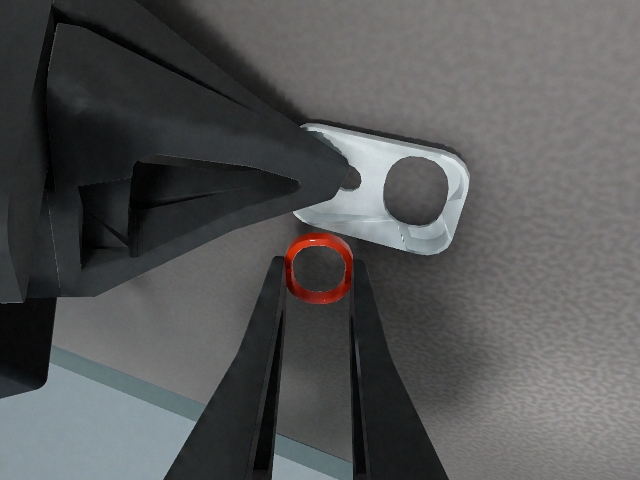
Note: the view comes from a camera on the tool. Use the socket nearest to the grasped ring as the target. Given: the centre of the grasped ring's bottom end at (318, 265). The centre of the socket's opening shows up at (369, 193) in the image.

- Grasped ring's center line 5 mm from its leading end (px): (318, 276)
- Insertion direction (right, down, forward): [0.35, -0.63, 0.70]
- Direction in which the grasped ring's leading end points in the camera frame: [0.03, -0.64, 0.76]
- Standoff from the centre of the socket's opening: 11.3 mm
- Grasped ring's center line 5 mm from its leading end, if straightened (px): (313, 276)
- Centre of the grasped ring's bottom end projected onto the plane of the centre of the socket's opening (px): (330, 243)
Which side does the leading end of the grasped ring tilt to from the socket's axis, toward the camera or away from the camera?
Away
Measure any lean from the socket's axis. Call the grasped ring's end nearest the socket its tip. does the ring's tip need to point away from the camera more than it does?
no
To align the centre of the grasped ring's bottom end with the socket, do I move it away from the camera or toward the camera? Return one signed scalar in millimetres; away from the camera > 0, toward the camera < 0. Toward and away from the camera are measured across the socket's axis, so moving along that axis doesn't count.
-26.1
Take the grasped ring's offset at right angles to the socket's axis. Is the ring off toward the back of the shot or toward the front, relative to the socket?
Toward the back
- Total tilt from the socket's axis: 19°
